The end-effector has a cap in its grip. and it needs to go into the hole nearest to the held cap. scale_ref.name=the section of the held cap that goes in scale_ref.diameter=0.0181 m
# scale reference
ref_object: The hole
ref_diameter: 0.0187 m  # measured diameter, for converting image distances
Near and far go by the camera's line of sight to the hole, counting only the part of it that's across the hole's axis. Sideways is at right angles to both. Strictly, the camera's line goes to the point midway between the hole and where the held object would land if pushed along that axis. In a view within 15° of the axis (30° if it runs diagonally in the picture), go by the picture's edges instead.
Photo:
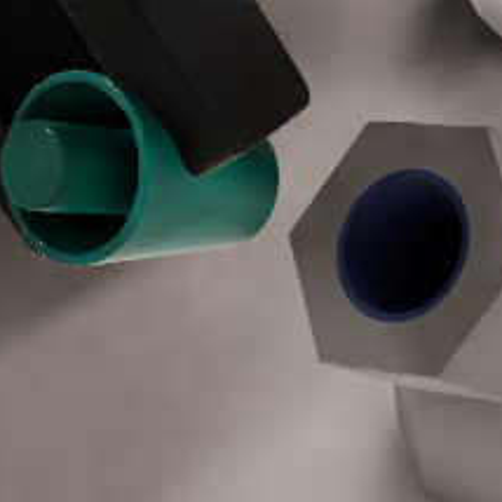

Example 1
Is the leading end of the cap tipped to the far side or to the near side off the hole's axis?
far side
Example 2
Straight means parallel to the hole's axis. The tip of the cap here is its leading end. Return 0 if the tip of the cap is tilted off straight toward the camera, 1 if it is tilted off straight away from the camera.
1
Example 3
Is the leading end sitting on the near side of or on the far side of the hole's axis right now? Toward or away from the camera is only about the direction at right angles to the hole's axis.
far side
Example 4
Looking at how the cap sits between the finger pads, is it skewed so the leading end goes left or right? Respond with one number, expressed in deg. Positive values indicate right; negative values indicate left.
2
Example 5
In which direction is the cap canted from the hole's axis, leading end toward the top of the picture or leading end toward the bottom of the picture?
up
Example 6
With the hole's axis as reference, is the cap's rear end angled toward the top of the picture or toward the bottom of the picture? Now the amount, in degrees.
12° down
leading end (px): [226, 180]
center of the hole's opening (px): [401, 245]
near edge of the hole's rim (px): [454, 267]
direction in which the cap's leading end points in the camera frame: [0.42, -0.05, 0.90]
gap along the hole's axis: 33 mm
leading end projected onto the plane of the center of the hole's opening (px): [389, 249]
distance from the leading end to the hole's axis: 2 mm
